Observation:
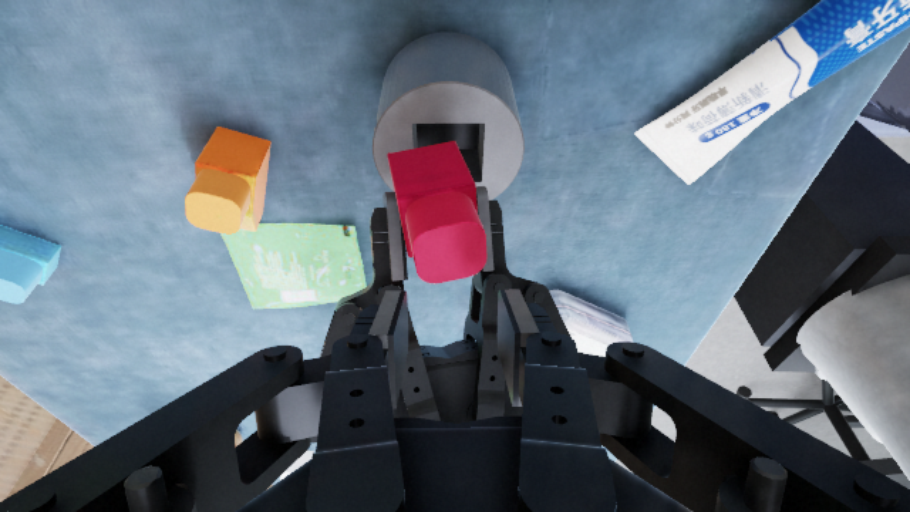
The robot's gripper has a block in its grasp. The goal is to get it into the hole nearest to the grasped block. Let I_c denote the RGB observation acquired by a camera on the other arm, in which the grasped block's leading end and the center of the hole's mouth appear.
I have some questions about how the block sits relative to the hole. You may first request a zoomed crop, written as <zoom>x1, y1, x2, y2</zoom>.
<zoom>320, 60, 600, 340</zoom>
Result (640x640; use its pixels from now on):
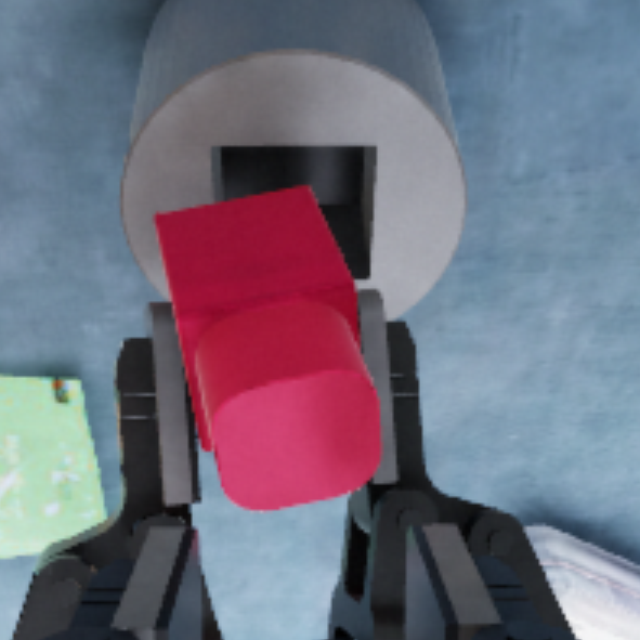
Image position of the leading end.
(242, 266)
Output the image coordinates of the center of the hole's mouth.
(294, 216)
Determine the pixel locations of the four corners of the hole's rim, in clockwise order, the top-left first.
(209, 146), (377, 145), (369, 280), (219, 281)
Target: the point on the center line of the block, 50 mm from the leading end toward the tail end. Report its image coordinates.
(290, 416)
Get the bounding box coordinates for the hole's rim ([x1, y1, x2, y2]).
[209, 145, 377, 281]
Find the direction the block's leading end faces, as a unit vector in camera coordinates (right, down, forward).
[-0.21, -0.63, 0.74]
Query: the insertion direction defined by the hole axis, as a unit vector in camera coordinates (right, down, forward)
[-0.02, -0.72, 0.69]
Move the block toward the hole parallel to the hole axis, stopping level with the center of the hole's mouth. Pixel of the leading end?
(243, 215)
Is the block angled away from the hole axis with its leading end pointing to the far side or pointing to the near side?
far side
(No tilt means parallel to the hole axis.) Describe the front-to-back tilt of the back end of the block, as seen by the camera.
Leaning toward the camera
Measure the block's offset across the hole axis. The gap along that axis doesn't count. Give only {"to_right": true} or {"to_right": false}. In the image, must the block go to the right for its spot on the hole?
{"to_right": true}
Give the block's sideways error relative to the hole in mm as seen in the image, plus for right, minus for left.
-11.0 mm
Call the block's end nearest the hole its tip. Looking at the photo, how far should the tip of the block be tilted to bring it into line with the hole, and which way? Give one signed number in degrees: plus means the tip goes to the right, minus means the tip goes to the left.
11°
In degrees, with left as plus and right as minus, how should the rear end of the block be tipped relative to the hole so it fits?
+11°
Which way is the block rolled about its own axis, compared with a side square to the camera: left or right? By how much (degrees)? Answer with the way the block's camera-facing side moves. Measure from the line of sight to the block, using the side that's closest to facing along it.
right, 9 degrees
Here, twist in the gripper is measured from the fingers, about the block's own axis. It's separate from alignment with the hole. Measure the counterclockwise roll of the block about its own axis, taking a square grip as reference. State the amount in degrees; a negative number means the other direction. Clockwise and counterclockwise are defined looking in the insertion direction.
9
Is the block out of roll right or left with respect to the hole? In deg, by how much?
left, 4 degrees
